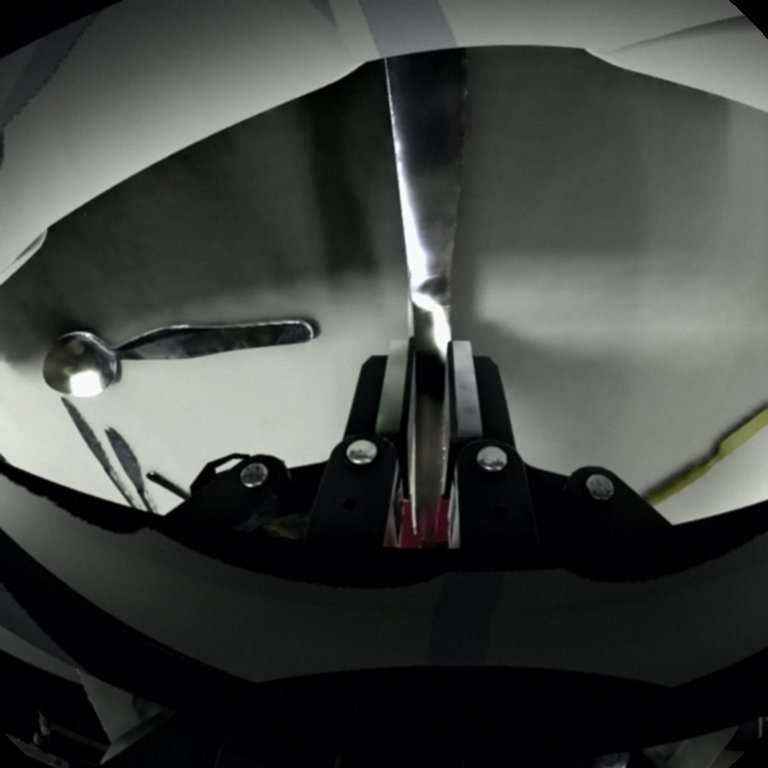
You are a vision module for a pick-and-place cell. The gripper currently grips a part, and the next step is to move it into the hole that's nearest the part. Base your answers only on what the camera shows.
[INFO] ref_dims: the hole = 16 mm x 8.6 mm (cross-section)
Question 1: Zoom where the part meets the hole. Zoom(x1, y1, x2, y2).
zoom(360, 490, 460, 590)
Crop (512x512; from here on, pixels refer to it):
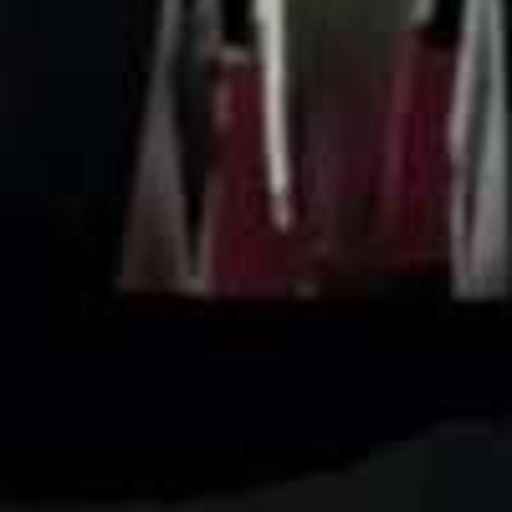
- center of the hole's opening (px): [385, 305]
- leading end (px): [331, 245]
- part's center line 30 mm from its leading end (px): [339, 70]
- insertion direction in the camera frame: [0.21, 0.74, 0.64]
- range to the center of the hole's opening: 18.1 cm
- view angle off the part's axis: 28°
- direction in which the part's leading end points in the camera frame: [0.07, 0.80, 0.60]
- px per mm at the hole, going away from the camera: 9.3
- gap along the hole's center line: 9.6 mm
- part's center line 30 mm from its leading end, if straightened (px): [287, 97]
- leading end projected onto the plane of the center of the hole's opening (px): [343, 283]
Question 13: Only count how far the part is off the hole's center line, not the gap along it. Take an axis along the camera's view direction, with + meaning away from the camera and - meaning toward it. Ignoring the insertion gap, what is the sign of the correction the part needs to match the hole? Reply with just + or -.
-
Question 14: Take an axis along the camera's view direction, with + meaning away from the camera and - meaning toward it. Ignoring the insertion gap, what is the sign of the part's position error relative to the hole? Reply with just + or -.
+
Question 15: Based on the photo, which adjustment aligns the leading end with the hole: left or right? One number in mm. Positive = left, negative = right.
-3.4
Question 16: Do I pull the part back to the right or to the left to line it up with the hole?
right
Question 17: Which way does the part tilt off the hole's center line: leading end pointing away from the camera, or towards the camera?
towards
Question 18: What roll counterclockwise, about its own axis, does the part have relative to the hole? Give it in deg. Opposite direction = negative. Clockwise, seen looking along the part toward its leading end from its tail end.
26
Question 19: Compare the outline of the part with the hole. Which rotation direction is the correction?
Clockwise
